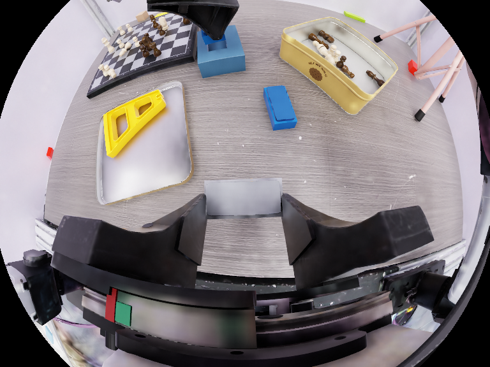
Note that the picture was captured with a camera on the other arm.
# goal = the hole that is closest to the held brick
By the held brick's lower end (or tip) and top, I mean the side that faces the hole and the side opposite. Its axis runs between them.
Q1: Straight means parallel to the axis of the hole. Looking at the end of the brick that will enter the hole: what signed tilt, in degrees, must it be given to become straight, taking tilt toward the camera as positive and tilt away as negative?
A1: 10°
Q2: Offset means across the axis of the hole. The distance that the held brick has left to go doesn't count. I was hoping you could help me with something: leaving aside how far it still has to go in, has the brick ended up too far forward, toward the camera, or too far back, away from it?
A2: forward
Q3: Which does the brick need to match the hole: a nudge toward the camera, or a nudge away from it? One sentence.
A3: It needs a nudge away from the camera.
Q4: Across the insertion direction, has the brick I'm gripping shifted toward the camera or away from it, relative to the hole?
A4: It has shifted toward the camera.
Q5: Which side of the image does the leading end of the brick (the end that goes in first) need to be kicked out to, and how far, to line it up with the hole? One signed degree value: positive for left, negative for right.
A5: 4°
